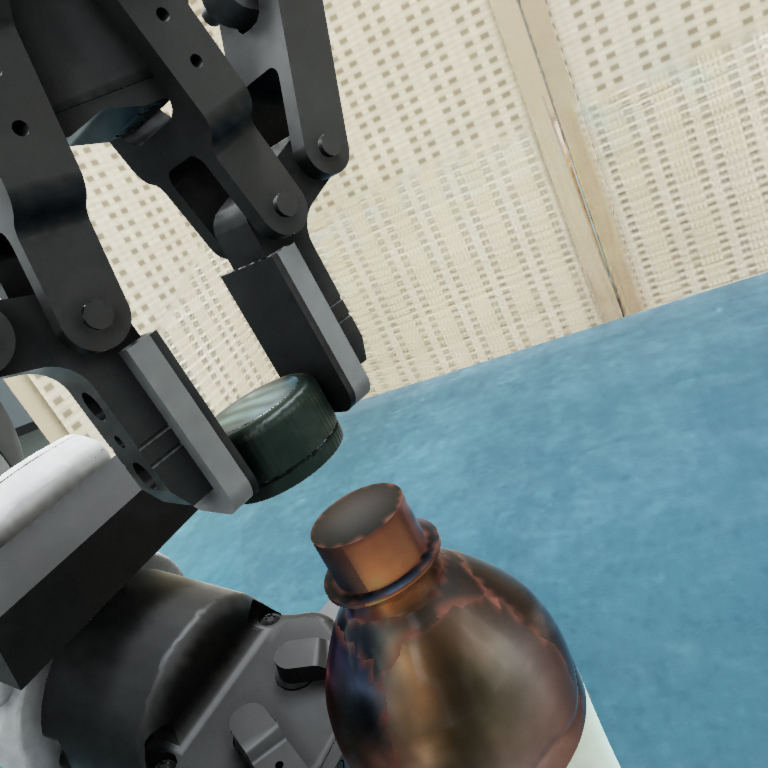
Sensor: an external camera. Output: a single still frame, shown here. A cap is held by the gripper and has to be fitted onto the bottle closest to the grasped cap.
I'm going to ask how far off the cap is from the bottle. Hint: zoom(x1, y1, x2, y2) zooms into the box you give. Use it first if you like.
zoom(140, 350, 500, 710)
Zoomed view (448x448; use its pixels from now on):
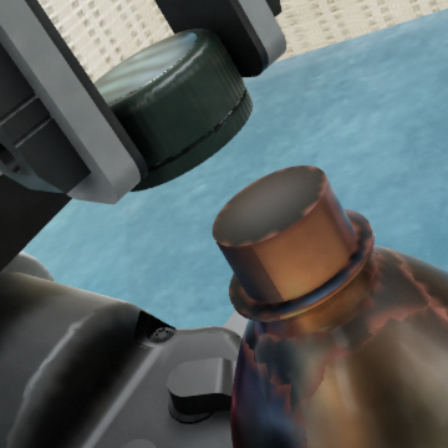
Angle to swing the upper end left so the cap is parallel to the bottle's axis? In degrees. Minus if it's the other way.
-2.1
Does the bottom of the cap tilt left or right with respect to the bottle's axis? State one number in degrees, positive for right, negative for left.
2.1
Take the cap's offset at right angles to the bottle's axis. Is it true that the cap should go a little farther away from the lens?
Yes
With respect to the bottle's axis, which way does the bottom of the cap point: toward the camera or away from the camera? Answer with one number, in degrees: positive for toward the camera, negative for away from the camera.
1.0
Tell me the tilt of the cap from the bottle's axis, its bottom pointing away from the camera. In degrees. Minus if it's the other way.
-1.0
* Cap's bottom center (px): (184, 141)
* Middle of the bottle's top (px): (268, 203)
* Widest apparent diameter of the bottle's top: 128 px
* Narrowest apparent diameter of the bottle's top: 57 px
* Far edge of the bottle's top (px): (254, 181)
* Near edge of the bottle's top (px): (285, 229)
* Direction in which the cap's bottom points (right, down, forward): [0.46, 0.83, 0.30]
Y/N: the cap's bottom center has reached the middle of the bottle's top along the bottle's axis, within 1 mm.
No
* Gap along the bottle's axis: 23.5 mm
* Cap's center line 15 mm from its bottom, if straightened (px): (143, 71)
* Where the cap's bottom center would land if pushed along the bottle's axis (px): (243, 244)
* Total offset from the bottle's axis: 12.1 mm
